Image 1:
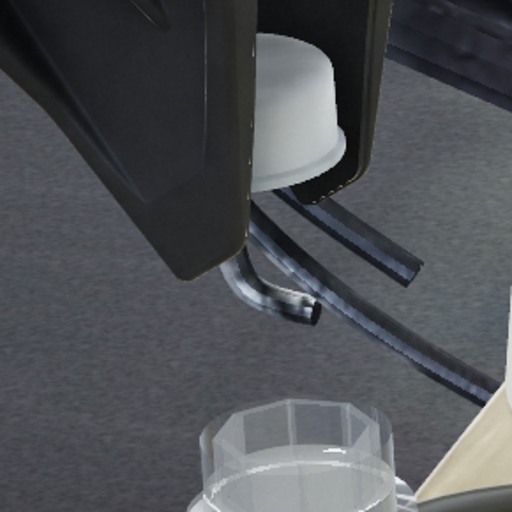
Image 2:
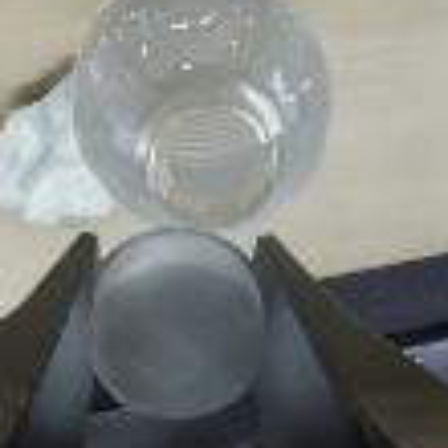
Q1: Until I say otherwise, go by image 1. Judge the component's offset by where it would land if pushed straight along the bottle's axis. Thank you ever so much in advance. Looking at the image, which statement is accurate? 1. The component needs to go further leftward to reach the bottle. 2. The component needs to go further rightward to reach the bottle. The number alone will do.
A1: 2
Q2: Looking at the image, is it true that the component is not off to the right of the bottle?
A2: Yes
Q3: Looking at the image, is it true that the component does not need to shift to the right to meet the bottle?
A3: No
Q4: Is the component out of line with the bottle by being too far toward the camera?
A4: No
